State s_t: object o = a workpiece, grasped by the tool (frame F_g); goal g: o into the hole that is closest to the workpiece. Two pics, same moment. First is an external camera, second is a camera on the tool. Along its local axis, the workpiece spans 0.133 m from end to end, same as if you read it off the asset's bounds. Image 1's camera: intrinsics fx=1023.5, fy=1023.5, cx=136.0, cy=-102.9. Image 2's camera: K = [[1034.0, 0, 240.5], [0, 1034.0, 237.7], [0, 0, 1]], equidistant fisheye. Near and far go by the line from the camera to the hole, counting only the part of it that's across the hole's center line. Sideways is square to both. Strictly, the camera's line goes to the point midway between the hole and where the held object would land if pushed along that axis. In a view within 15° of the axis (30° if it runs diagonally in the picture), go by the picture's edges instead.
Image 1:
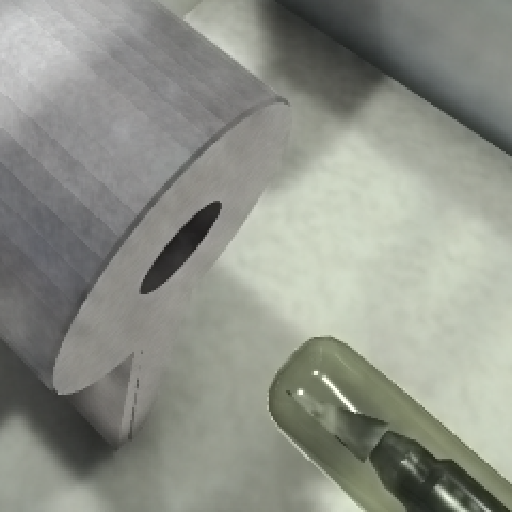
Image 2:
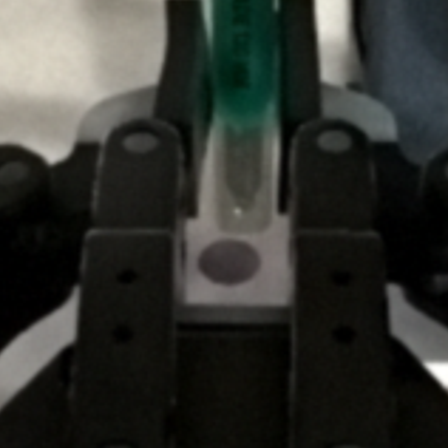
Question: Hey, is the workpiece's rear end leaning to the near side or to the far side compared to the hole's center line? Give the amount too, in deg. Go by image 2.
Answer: Near side, 1.1 degrees
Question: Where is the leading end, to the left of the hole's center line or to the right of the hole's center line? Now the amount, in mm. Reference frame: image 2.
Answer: Right, 3.6 mm
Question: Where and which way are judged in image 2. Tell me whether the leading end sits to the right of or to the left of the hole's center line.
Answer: Right
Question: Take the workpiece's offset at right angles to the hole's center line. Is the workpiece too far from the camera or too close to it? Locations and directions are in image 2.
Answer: Too close to the camera, by 3.4 mm.
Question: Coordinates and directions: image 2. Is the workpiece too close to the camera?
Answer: Yes.
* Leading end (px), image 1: [287, 361]
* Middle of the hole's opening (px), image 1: [181, 247]
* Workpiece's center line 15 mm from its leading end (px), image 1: [395, 459]
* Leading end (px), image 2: [243, 229]
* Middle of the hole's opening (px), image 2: [229, 261]
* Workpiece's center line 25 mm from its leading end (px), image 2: [243, 165]
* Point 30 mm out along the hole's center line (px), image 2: [227, 189]
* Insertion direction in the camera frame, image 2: [0.01, 0.56, 0.83]
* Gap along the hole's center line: 18.9 mm
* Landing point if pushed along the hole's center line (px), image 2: [243, 273]
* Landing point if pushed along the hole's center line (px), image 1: [167, 251]
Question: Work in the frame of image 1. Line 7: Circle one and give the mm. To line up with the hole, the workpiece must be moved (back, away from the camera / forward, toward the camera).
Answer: Back, away from the camera, 4.7 mm
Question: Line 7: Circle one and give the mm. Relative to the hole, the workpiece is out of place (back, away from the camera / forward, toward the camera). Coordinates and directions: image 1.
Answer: Forward, toward the camera, 4.7 mm
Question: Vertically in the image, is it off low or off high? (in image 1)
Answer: Low
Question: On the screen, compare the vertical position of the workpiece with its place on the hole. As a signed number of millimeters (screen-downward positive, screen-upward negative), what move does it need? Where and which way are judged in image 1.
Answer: -1.6 mm
